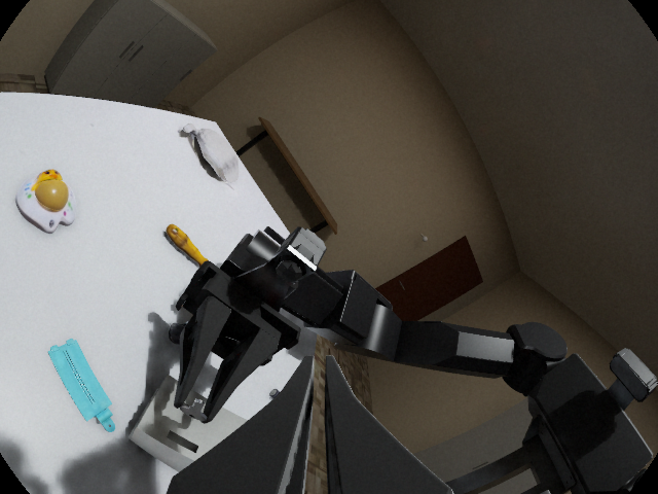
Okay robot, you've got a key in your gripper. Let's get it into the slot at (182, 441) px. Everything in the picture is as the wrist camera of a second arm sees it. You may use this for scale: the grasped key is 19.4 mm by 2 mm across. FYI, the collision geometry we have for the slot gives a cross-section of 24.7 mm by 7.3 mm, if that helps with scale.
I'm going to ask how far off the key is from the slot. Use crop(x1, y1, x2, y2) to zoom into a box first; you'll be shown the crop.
crop(140, 360, 260, 480)
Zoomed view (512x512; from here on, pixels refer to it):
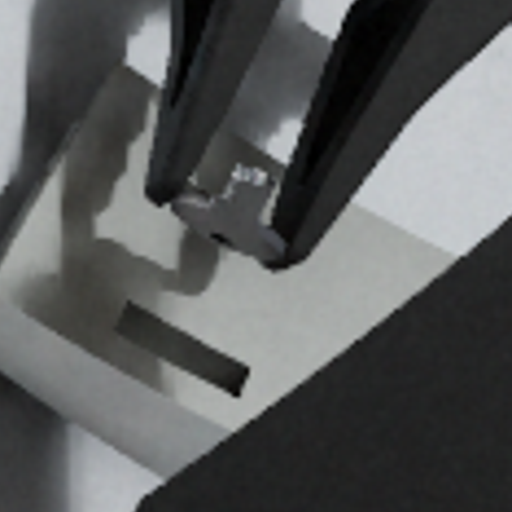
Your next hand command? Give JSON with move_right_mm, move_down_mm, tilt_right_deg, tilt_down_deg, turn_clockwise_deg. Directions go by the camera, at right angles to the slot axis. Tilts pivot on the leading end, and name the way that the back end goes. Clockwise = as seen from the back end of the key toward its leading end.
{"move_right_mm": 5.5, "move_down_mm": 9.9, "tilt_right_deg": 5, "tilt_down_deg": -14, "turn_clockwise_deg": 2}
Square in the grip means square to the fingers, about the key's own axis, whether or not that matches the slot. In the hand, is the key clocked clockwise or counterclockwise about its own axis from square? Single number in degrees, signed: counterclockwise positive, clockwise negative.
+1.1
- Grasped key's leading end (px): (220, 239)
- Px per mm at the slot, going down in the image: 4.7
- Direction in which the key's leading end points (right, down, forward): [-0.53, 0.69, 0.49]
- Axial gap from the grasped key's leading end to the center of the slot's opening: 29.1 mm
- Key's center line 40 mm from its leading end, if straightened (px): (307, 139)
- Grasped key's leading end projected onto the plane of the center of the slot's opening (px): (174, 292)
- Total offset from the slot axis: 11.3 mm
